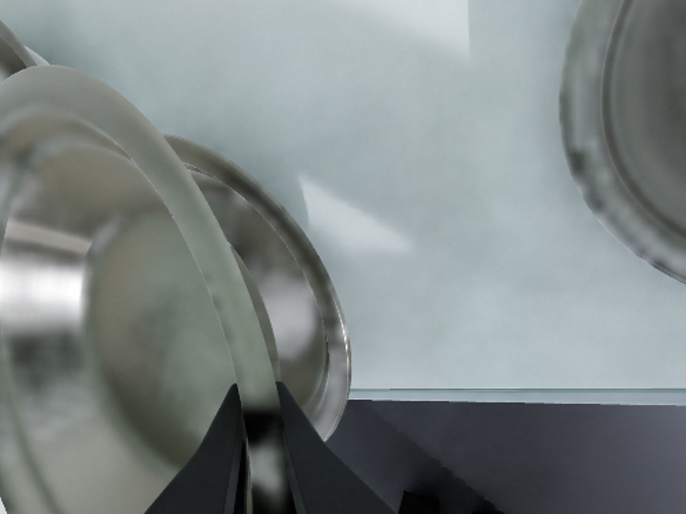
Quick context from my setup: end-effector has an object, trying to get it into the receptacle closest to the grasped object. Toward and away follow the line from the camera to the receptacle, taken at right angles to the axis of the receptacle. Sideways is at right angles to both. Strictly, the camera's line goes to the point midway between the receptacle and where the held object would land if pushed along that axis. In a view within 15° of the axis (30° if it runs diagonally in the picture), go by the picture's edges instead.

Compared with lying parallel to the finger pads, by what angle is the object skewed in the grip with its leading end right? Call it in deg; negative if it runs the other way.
37
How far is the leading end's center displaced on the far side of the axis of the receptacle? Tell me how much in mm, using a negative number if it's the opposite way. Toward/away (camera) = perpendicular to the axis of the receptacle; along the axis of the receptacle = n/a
-29.9
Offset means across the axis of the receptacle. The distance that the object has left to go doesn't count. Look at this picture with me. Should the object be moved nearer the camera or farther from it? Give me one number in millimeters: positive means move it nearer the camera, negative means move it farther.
-29.9 mm
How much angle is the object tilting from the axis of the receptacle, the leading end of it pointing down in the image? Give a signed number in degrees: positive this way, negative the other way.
16
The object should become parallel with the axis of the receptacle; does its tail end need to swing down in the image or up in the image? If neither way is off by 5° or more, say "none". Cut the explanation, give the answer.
Down
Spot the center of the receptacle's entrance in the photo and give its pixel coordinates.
[176, 326]
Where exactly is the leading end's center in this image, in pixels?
[164, 349]
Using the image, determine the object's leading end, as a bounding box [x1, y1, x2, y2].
[93, 214, 276, 479]
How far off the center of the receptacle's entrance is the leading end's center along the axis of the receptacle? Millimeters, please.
37.1 mm
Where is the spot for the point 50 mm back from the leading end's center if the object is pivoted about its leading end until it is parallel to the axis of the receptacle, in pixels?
[91, 404]
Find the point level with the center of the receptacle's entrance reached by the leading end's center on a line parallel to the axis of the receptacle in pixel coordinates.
[204, 320]
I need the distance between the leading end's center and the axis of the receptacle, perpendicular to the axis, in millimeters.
31.0 mm
